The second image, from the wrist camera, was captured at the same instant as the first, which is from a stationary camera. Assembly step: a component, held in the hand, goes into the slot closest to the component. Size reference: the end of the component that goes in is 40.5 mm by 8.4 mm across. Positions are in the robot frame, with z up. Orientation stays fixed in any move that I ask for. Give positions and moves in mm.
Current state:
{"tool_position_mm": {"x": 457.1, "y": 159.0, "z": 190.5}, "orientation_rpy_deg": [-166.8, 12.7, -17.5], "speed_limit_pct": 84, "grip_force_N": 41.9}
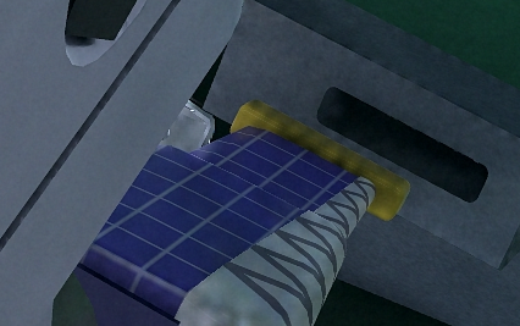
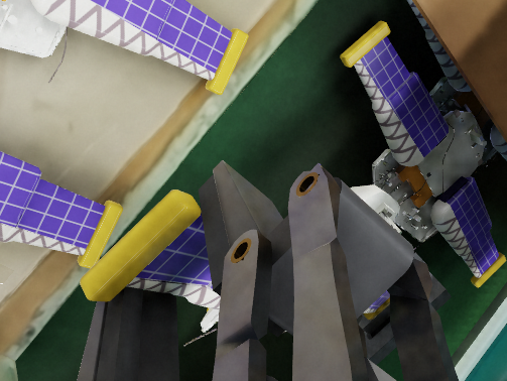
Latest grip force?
41.9 N

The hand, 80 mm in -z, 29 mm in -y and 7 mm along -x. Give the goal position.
{"x": 450.1, "y": 130.0, "z": 110.5}
